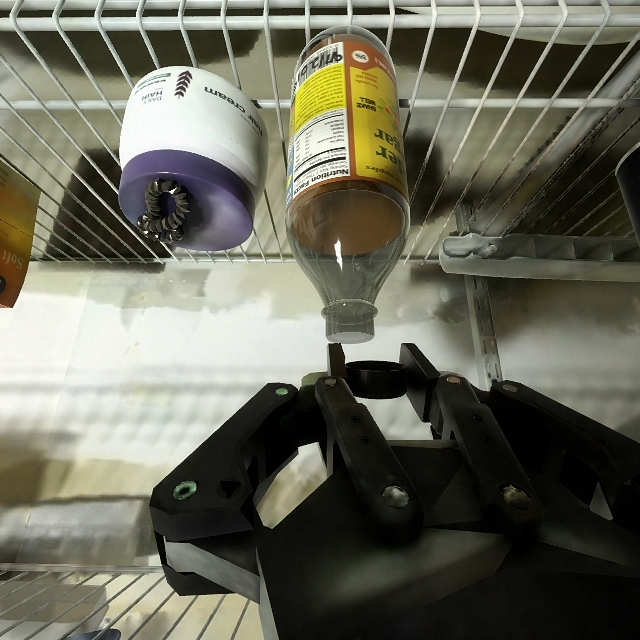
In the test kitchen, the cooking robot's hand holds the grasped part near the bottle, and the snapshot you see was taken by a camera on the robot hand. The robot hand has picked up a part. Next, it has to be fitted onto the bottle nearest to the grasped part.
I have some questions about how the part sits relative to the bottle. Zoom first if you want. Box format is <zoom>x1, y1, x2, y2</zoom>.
<zoom>320, 270, 470, 420</zoom>
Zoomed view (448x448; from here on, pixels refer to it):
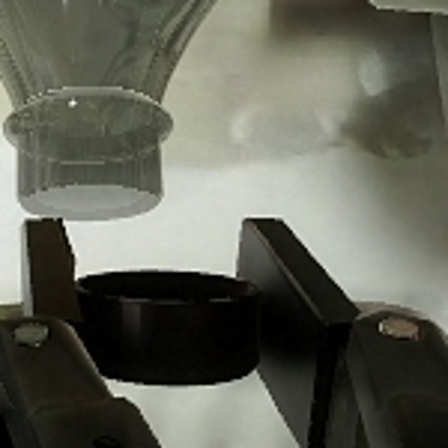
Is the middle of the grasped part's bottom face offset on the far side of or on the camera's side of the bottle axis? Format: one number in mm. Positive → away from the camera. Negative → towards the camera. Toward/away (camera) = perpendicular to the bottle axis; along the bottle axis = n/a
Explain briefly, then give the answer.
Leading end at [164, 284], bottle at [88, 205]
Gap along the axis ≈ 13.9 mm
Pushed straight on, it lands at [161, 201]
Its miss has a component of 2.7 px towards the camera
Scale that way ≈ 1.64 px/mm
Offset = 2.7 / 1.64 = 1.6 mm
So: -1.6
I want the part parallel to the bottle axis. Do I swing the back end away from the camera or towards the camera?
Towards
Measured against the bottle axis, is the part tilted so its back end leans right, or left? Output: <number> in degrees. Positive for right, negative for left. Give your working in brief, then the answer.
Leading end at [164, 284]
10 mm back along its center line: [163, 346]
If it were straight, that would be at [166, 347]
The difference has a component of 1.7 px left
At about 6.36 px/mm, that's 1.7 / 6.36 = 0.3 mm
Its back end leans asin(0.3 / 10) = 2° that way, so its leading end points right
So: -2
